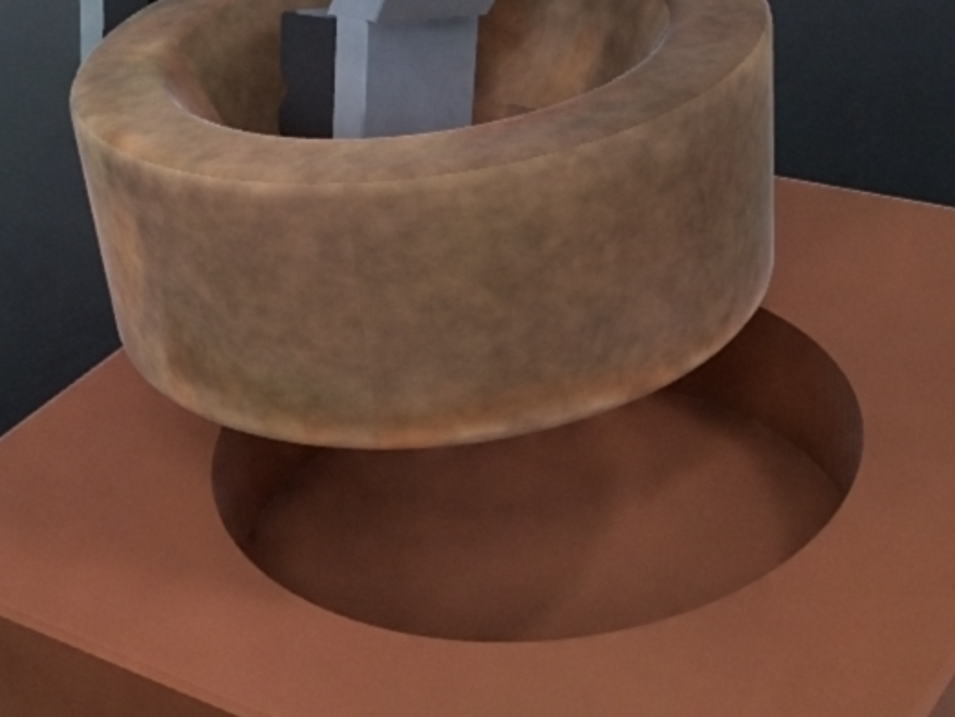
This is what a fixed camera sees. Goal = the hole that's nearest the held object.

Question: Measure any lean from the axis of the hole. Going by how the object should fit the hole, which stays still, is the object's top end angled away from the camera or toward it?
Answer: The top end is angled 2 degrees away from the camera.
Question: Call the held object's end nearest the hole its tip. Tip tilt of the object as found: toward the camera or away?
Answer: As found, the tip is tilted 2° toward the camera.
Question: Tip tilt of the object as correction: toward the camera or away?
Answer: As correction, the tip should be tilted 2° away from the camera.
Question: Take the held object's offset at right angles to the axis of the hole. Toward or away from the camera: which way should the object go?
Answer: Toward the camera
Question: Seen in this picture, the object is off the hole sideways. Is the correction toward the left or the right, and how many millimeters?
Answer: Toward the right, 8.8 mm
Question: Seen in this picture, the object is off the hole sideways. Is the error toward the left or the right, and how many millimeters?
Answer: Toward the left, 8.8 mm
